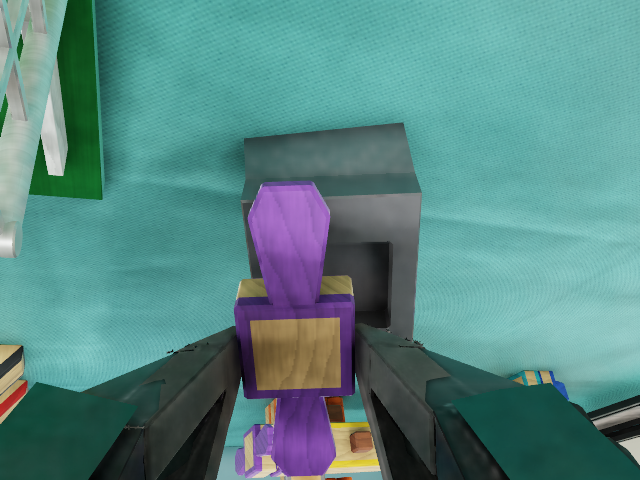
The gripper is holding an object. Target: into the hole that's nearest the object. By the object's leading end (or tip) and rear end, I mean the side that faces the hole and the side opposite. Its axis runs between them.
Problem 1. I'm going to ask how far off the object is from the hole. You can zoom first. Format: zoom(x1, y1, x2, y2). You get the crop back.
zoom(120, 140, 420, 440)
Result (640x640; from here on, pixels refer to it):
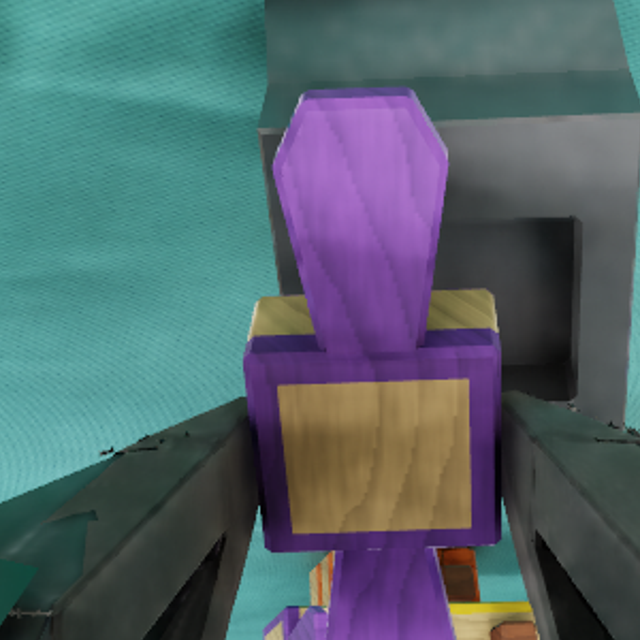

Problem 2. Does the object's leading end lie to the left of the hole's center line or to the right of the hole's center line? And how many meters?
Left, 0.0123 m

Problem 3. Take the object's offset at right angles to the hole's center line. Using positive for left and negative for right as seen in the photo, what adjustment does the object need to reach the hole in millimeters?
-12.3 mm

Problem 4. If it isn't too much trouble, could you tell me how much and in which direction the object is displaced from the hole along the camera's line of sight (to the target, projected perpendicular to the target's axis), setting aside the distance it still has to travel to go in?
1.9 mm toward the camera

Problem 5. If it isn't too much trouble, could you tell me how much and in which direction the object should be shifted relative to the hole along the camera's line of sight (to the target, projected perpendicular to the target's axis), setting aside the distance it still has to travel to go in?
1.9 mm away from the camera

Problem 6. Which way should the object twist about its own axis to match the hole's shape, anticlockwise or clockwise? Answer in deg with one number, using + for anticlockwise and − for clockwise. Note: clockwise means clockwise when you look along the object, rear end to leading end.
+0.7

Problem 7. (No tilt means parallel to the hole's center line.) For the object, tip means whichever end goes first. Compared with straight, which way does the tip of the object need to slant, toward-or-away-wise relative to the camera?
Toward the camera

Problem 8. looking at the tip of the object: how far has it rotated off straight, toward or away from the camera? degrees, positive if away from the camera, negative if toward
+6.1°

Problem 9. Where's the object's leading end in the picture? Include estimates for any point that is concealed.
[380, 387]

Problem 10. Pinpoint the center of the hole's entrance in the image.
[464, 317]

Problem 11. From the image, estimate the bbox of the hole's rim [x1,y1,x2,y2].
[339, 215, 583, 408]

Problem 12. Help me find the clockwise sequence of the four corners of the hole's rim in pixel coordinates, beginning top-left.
[339, 225], [583, 215], [577, 400], [357, 408]

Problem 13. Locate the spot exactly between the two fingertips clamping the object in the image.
[380, 393]

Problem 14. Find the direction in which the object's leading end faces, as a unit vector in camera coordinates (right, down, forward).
[-0.02, -0.44, 0.90]

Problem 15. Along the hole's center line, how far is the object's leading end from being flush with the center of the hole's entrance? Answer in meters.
0.0181 m

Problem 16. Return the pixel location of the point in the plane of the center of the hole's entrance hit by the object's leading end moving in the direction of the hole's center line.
[383, 308]

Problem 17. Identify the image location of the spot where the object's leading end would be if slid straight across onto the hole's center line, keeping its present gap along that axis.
[468, 397]
